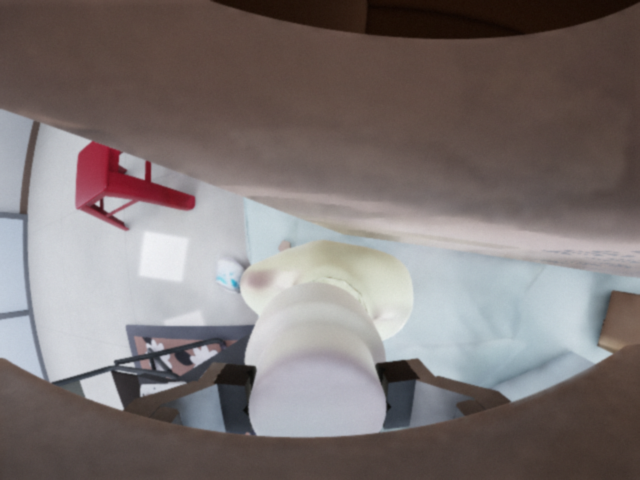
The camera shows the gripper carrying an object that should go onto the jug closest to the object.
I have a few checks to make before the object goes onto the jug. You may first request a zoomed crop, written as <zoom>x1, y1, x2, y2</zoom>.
<zoom>200, 200, 440, 440</zoom>
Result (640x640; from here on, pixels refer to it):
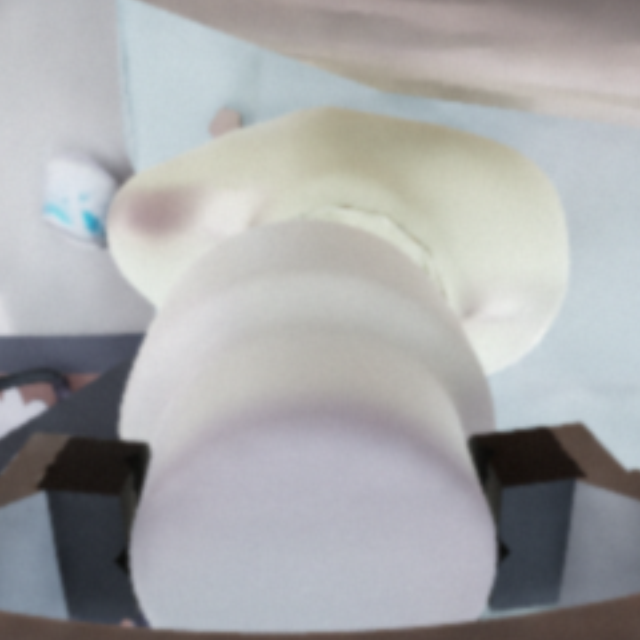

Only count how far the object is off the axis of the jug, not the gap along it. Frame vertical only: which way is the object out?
Toward the bottom

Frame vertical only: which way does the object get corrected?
Toward the top

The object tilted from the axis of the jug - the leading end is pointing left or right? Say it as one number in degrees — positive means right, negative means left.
-13

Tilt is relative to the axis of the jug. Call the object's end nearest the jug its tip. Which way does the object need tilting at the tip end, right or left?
Right

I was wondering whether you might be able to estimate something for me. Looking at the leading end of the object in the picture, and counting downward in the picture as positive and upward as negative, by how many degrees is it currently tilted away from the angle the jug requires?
-2°

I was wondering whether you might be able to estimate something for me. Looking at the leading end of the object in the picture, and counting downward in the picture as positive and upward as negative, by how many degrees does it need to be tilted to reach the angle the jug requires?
+2°

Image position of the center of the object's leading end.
[304, 367]

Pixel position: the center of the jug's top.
[338, 312]

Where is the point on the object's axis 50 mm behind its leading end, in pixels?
[311, 504]

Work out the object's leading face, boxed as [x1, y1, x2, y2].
[152, 217, 456, 498]

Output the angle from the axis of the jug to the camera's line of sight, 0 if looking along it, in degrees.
17°

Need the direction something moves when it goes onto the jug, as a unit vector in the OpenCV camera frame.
[0.20, 0.03, 0.98]

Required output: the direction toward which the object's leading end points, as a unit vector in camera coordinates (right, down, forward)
[-0.03, 0.00, 1.00]

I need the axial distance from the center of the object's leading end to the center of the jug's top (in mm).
39.8 mm

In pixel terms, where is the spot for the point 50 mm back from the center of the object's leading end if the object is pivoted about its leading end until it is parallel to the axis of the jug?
[217, 487]

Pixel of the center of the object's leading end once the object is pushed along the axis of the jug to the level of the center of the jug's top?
[341, 316]

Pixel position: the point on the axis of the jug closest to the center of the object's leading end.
[301, 362]
